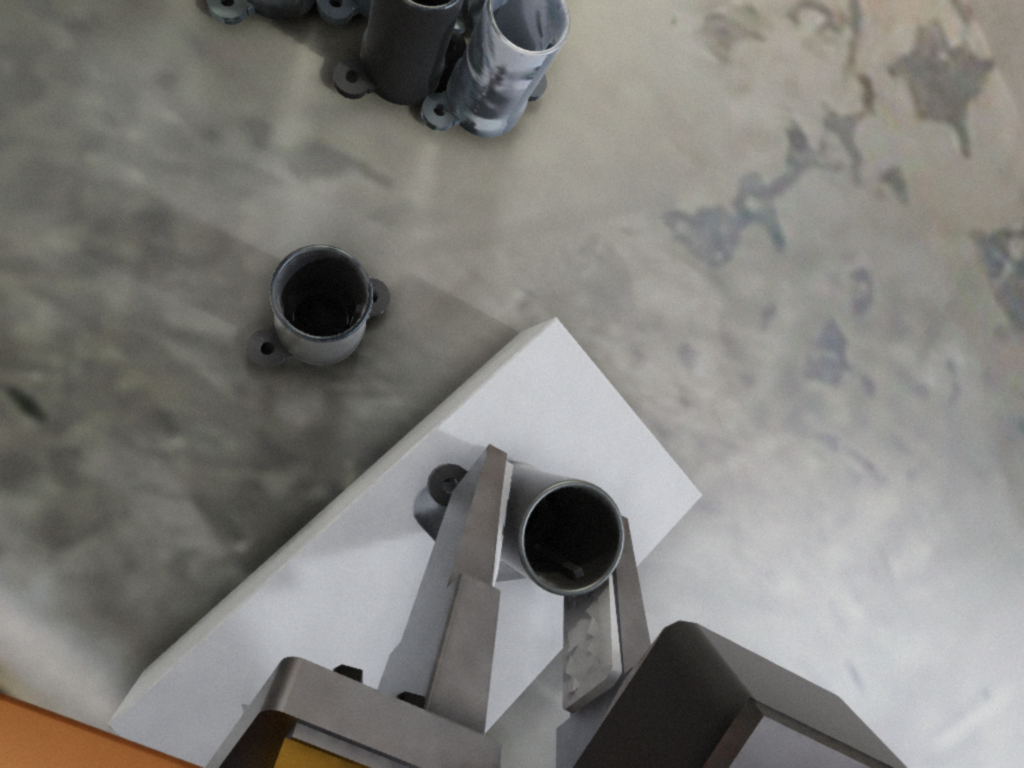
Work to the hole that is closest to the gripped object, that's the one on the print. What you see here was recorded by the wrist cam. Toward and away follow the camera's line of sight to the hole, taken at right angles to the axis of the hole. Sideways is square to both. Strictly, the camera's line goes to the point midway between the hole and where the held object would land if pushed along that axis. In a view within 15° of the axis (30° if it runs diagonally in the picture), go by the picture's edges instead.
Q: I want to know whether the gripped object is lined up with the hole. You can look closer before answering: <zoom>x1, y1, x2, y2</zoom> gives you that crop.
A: <zoom>370, 390, 650, 670</zoom>
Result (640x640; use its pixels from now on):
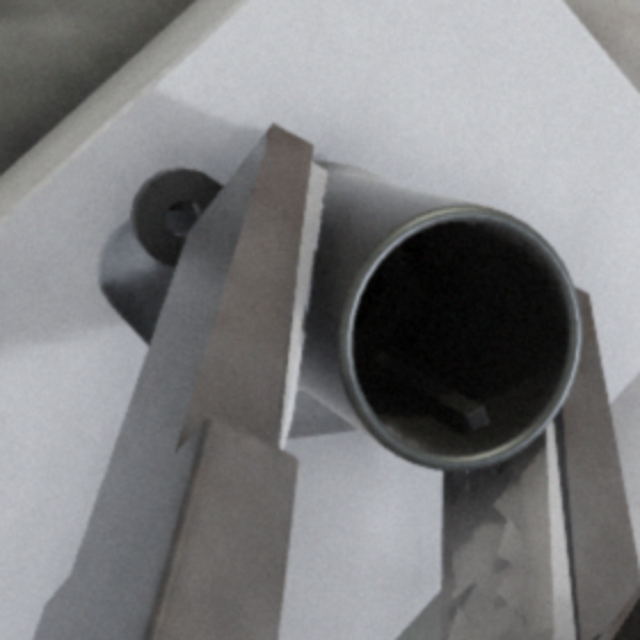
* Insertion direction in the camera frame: [-0.29, 0.05, 0.96]
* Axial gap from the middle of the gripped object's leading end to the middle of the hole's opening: 0.5 mm
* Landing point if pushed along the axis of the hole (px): (308, 268)
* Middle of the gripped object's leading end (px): (309, 268)
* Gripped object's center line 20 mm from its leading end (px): (367, 294)

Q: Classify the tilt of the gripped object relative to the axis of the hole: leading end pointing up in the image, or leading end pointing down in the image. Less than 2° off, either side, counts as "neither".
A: neither

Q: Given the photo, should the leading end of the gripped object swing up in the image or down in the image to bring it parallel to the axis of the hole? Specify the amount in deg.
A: 0°

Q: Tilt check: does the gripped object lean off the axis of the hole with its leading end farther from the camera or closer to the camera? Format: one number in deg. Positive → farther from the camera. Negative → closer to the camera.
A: 0
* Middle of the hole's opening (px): (292, 319)
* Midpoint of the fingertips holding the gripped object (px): (388, 269)
